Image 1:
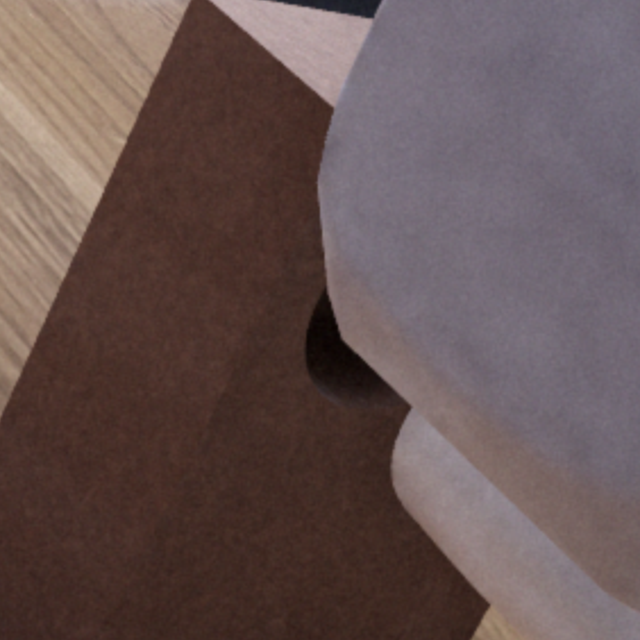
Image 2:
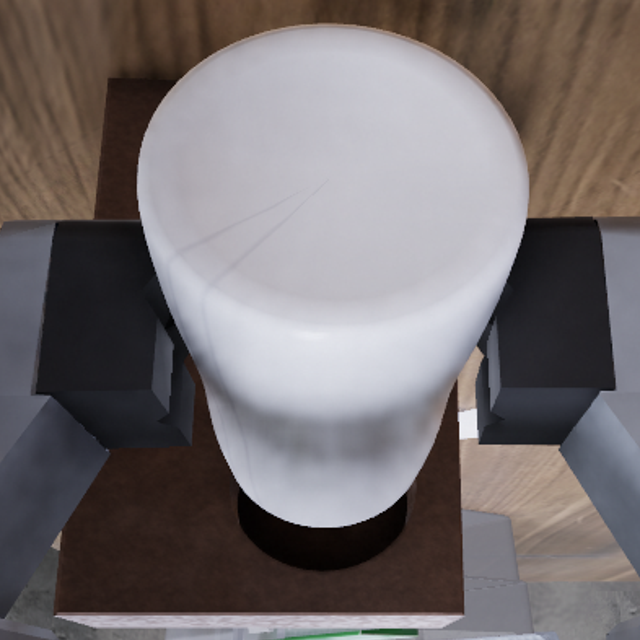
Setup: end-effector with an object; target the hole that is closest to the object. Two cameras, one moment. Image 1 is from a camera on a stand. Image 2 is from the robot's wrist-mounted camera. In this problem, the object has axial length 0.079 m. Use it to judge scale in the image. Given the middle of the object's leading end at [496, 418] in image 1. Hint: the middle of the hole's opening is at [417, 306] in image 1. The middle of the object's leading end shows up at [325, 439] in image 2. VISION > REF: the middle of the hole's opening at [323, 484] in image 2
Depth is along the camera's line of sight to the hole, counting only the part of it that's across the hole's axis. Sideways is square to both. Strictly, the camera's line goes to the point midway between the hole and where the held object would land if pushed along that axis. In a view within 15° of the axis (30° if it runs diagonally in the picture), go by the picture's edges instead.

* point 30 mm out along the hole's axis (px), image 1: [582, 459]
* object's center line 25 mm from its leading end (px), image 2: [327, 389]
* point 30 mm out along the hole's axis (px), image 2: [325, 440]
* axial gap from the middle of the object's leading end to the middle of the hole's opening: 17.7 mm
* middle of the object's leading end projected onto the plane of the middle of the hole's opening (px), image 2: [324, 465]
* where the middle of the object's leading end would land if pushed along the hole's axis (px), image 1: [404, 330]

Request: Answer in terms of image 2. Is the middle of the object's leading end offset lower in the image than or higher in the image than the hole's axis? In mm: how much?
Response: 3.4 mm higher

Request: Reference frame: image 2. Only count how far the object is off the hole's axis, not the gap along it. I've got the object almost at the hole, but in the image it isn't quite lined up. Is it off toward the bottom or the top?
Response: top

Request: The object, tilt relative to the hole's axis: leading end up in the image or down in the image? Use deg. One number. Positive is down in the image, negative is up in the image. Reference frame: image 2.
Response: 0.7

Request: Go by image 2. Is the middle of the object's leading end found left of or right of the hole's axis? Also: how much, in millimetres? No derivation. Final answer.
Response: 0.1 mm right

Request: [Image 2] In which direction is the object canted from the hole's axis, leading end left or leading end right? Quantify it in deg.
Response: 0.0°
